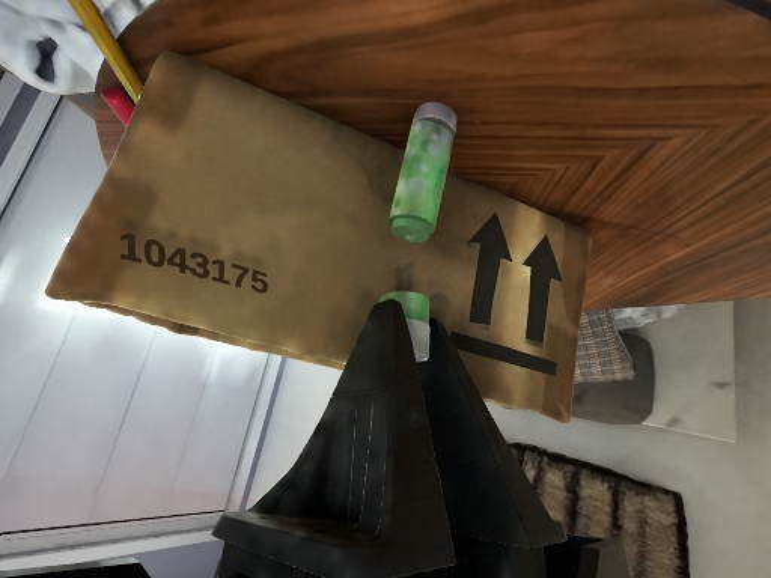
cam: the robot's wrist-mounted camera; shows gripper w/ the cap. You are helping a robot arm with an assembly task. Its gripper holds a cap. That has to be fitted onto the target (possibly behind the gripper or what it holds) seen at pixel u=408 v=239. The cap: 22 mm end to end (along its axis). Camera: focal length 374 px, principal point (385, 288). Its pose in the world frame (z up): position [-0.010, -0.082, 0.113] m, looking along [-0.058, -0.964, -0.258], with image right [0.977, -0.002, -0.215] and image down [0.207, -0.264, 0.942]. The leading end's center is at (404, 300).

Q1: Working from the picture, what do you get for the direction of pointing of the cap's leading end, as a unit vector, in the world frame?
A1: [-0.15, -0.14, -0.98]
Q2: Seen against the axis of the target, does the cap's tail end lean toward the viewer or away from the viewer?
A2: Toward
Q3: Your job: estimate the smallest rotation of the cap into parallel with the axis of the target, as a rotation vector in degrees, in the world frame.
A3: [8, -8, 0]
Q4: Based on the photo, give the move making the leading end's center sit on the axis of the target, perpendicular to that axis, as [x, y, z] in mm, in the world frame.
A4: [-3.5, 1.6, 0.0]
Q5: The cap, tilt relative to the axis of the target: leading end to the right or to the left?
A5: Left
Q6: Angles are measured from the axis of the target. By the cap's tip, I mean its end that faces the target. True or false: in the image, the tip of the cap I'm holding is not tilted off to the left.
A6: False
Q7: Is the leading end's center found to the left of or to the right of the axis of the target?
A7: Right
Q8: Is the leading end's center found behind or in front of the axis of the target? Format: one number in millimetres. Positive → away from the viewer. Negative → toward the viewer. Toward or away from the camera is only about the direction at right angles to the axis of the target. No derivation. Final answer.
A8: 2
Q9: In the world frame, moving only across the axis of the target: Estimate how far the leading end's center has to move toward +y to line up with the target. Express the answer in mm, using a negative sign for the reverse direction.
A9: 2
